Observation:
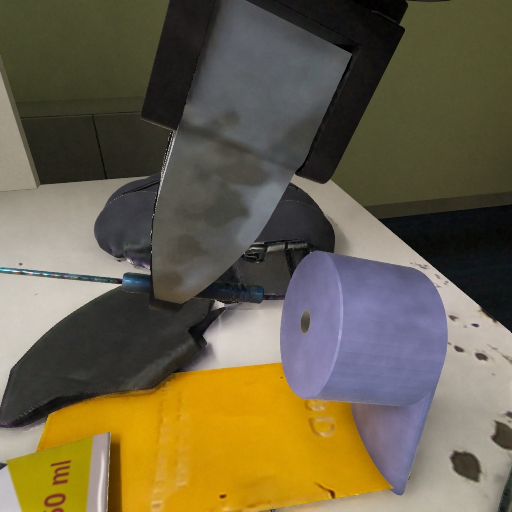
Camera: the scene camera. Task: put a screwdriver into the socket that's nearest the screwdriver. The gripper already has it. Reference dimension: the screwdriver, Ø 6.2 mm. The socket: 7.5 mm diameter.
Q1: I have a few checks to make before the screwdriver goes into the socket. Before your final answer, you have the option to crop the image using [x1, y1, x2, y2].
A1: [210, 240, 360, 390]
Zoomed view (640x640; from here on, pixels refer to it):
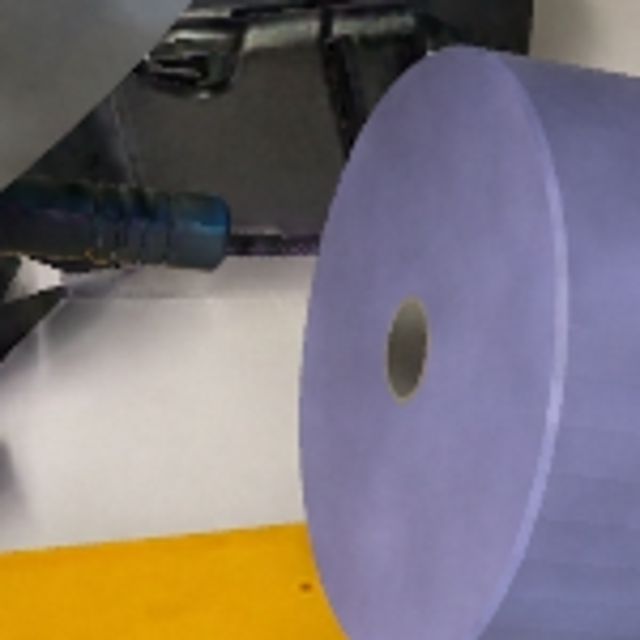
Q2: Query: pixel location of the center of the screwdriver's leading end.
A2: (221, 233)
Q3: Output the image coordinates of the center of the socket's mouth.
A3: (406, 349)
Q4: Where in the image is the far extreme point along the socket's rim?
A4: (388, 345)
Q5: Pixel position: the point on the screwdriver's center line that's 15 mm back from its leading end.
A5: (35, 216)
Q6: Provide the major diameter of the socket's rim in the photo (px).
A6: 95 px
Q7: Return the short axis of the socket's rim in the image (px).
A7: 38 px
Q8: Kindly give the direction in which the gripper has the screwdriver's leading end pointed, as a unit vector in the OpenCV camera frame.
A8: [0.96, 0.12, 0.25]
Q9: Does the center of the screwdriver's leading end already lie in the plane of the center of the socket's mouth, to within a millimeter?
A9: No
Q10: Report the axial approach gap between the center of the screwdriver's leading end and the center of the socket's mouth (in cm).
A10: 1.54 cm
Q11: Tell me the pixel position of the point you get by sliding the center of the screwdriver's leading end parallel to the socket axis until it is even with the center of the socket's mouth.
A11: (399, 259)
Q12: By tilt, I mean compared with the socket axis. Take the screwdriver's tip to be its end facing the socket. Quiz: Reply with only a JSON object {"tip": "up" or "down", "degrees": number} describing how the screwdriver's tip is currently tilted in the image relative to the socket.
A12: {"tip": "up", "degrees": 3}
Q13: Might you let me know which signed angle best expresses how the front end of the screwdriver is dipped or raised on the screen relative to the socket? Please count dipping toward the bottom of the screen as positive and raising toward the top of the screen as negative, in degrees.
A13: -3°
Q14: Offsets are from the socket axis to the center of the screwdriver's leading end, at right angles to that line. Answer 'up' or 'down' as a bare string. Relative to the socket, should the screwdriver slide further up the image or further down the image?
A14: down
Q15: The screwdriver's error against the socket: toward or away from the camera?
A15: Away
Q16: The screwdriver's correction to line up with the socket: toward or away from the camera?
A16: Toward
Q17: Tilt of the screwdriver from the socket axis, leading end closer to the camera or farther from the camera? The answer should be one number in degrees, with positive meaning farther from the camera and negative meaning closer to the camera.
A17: -1
